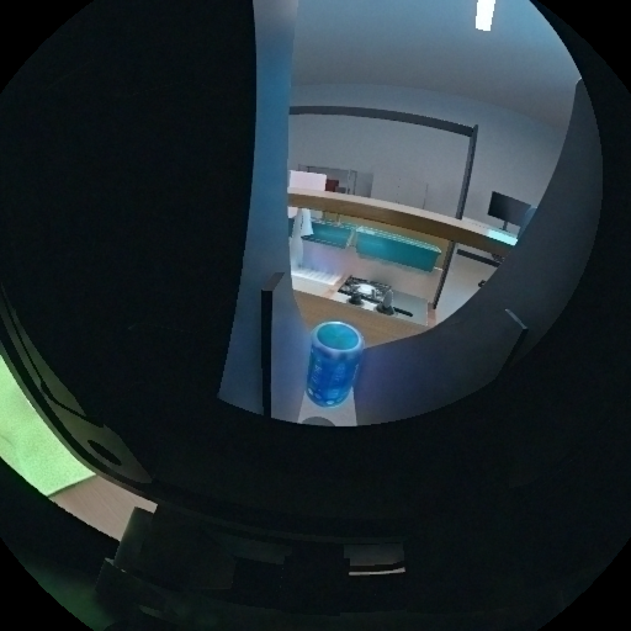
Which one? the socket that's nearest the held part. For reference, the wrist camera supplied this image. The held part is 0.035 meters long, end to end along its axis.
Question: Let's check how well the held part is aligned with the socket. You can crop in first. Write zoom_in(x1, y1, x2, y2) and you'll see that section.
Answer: zoom_in(200, 280, 410, 490)
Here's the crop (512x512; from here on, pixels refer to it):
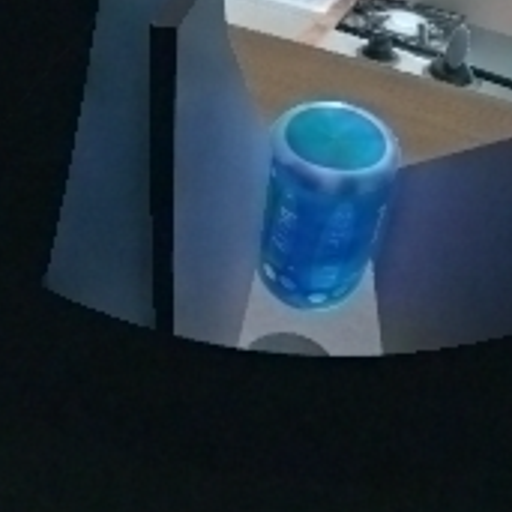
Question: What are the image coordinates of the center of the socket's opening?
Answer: [287, 371]
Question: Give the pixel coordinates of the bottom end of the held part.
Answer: [308, 270]
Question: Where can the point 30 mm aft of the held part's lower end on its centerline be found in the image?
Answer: [333, 160]
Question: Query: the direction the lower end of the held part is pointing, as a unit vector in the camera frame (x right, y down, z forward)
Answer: [-0.11, 0.80, 0.59]
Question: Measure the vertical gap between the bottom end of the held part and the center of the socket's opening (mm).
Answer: 34.4 mm
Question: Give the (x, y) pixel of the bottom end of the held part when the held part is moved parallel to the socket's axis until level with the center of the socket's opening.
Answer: [288, 370]
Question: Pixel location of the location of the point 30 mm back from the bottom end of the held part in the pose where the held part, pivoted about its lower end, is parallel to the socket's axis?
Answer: [332, 146]
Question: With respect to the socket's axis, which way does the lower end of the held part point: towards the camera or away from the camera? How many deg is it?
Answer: Away, 6.6°
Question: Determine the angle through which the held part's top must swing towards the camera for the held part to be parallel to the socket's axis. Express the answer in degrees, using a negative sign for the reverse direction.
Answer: -6.6
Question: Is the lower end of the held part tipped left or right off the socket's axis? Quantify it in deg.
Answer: Left, 1.2°
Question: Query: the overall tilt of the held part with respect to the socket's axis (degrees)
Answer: 6.7°
